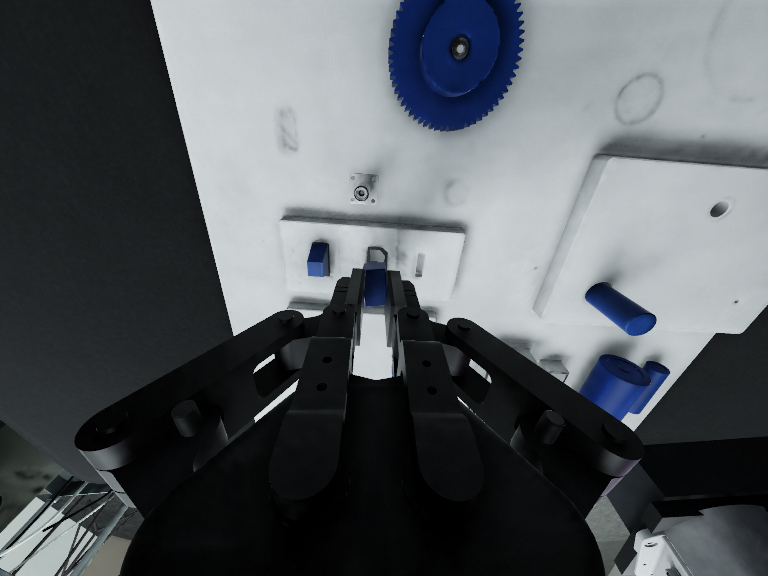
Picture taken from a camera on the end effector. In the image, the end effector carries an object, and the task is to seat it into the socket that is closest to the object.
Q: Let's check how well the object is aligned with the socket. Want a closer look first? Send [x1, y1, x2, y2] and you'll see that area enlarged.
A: [330, 210, 430, 310]
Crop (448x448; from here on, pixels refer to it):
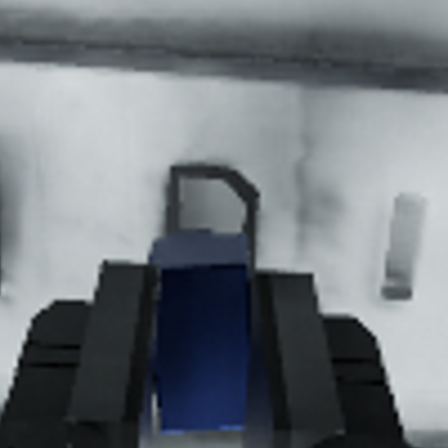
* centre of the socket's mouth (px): [210, 237]
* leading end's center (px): [207, 290]
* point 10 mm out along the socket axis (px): [207, 266]
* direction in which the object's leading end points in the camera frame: [0.00, -0.33, 0.94]
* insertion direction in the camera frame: [0.01, -0.48, 0.88]
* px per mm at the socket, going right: 6.8
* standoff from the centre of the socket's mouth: 12.8 mm
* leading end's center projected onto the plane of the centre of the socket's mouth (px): [210, 252]
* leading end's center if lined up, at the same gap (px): [207, 274]
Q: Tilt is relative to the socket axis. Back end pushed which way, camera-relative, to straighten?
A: Away from the camera.
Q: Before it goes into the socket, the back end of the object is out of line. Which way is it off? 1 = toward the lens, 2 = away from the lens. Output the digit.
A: 1
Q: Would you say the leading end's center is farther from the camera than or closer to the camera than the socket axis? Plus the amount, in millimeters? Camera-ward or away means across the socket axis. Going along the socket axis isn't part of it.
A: 2.3 mm farther
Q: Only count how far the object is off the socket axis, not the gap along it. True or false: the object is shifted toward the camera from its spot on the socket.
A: False
